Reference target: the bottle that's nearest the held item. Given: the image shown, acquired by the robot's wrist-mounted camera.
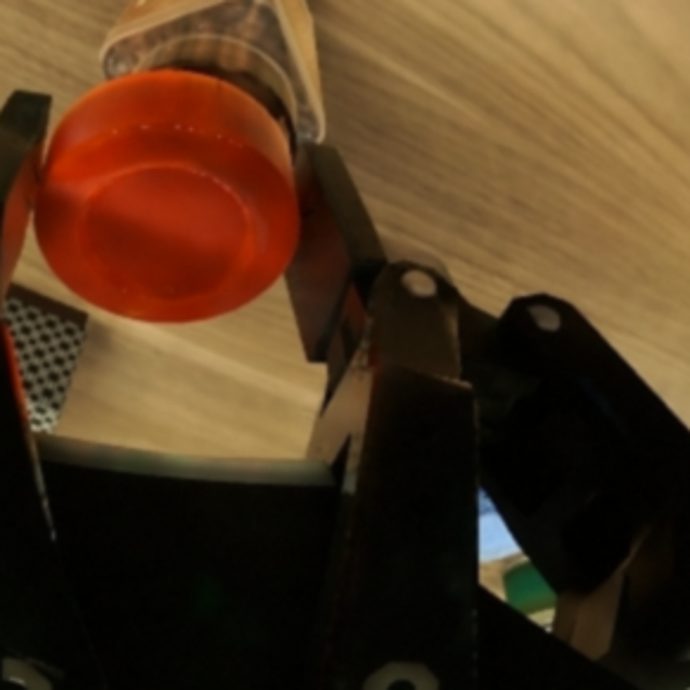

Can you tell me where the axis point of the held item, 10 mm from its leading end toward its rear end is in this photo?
(166, 213)
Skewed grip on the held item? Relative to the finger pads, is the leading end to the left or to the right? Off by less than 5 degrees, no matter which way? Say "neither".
neither
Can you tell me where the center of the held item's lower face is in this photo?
(168, 178)
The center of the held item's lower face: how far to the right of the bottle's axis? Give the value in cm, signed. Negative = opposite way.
-0.46
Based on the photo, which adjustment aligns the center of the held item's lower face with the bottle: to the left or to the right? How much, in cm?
Right, 0.46 cm
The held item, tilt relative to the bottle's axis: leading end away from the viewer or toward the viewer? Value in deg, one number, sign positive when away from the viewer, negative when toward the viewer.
-3
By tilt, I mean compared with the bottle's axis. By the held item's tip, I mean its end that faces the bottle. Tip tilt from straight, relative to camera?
3° toward the camera.
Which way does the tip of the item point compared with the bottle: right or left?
Left
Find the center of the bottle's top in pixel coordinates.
(201, 146)
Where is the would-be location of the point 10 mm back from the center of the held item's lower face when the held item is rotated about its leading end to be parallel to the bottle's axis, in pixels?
(159, 209)
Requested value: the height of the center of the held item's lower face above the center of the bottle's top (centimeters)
1.26 cm
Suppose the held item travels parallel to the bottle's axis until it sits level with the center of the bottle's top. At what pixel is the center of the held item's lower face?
(177, 145)
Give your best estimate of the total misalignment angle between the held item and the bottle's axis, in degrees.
8 degrees
